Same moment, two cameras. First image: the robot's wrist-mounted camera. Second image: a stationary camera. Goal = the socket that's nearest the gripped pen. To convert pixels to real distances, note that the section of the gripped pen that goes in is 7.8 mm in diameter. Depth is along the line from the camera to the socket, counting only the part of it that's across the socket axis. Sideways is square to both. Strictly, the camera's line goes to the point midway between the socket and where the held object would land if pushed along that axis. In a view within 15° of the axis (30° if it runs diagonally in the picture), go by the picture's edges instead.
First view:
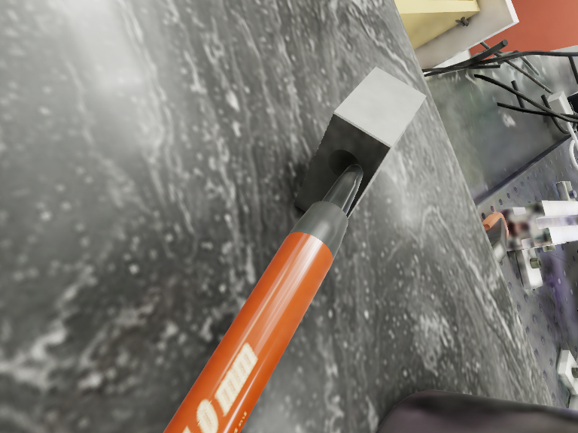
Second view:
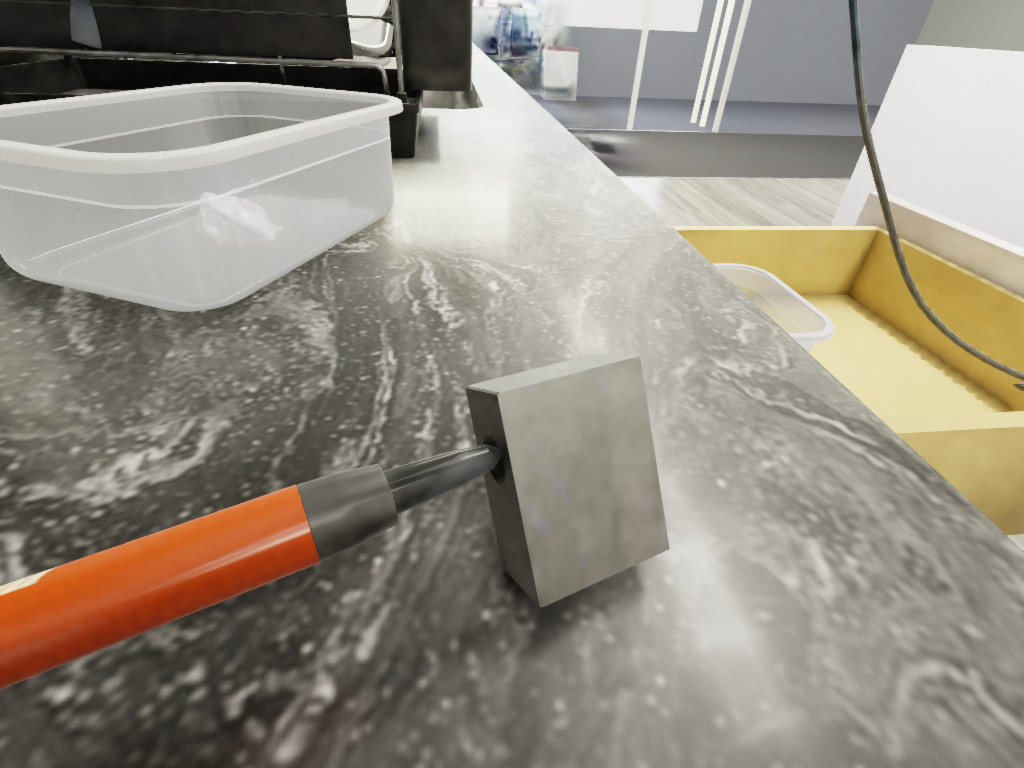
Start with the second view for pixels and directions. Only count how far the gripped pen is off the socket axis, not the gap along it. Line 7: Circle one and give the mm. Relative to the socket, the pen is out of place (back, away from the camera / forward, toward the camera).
Forward, toward the camera, 4.7 mm
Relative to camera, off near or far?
Near
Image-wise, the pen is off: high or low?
High
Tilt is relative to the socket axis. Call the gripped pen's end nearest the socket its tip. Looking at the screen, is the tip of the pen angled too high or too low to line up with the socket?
Too high
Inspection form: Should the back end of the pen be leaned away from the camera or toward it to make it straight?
The back end should be leaned 3° away from the camera.
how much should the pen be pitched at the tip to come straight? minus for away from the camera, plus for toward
+3°
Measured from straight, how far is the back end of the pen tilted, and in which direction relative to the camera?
3°, toward the camera
